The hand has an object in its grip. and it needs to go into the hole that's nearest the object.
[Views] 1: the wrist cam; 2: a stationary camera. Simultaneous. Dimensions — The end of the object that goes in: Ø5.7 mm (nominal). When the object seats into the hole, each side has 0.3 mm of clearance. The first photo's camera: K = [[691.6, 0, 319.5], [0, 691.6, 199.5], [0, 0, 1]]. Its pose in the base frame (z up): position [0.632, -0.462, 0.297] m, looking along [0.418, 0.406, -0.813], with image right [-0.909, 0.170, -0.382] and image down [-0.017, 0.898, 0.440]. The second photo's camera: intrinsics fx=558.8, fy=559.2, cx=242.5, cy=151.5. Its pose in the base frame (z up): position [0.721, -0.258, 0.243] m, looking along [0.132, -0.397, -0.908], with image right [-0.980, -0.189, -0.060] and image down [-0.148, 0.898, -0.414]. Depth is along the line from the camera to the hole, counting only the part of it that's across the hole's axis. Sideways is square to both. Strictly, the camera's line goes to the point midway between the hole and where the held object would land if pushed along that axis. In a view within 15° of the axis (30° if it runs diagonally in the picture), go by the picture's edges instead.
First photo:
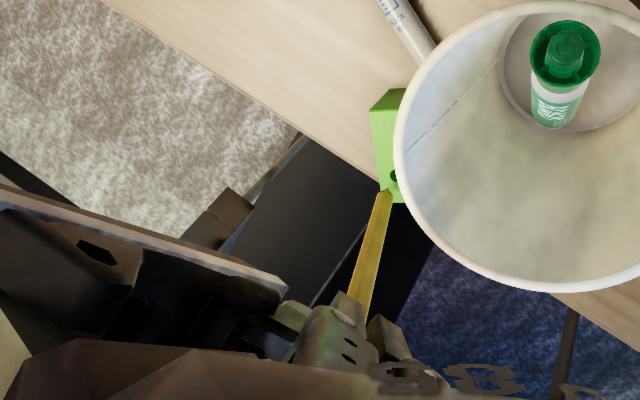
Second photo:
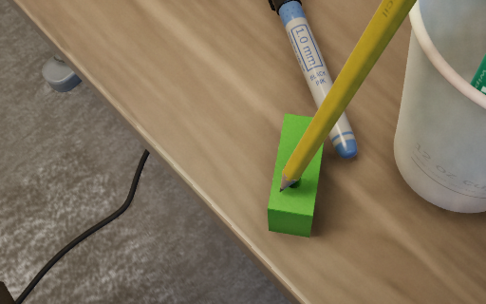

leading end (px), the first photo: (387, 188)
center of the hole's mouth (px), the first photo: (396, 176)
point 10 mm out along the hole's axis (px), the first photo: (389, 185)
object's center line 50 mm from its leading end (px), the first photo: (378, 224)
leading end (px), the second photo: (280, 191)
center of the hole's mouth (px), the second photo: (293, 181)
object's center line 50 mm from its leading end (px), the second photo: (321, 124)
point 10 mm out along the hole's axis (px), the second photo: (294, 171)
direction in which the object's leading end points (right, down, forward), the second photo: [-0.22, 0.50, 0.84]
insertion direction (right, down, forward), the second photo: [0.06, 0.41, 0.91]
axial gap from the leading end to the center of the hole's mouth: 1 mm
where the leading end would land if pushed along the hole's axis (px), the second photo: (280, 192)
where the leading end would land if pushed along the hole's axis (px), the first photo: (388, 187)
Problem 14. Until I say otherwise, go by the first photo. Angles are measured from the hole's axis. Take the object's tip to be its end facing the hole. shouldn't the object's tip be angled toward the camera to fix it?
yes
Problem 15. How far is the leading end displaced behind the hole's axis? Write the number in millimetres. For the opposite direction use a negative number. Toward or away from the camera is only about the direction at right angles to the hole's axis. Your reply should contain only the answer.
7
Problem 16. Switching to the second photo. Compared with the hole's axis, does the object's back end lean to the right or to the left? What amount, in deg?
right, 16°
